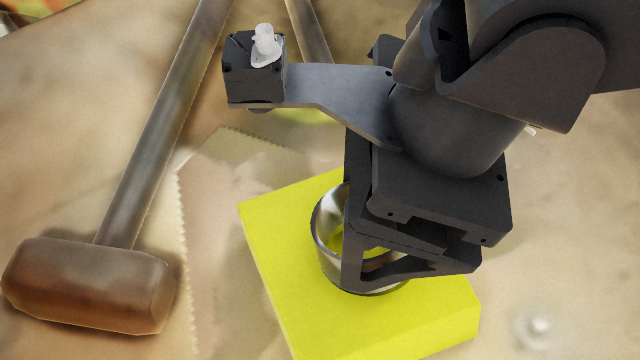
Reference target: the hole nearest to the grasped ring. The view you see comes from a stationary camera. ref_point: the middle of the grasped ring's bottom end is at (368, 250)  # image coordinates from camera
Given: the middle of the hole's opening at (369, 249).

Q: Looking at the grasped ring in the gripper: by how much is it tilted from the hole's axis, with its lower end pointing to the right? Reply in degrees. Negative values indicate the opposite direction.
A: +4
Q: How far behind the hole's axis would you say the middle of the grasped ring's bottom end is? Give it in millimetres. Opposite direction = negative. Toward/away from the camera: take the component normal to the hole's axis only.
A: -3
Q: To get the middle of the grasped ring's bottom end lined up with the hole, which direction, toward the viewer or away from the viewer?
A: away
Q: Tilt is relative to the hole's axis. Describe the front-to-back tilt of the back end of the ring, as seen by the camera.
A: Leaning away from the camera
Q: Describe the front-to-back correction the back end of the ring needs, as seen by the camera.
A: Leaning toward the camera
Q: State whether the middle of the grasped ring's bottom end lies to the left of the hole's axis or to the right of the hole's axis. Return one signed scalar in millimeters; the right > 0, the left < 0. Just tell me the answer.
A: -1
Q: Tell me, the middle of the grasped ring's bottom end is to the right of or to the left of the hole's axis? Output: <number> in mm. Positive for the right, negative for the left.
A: -1
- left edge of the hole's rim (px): (317, 253)
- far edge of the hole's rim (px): (366, 206)
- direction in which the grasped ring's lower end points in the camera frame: [0.15, 0.63, 0.76]
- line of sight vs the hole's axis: 31°
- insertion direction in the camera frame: [0.08, 0.58, 0.81]
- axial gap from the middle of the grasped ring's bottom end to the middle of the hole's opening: 4 mm
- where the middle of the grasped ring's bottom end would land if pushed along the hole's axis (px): (368, 254)
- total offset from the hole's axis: 3 mm
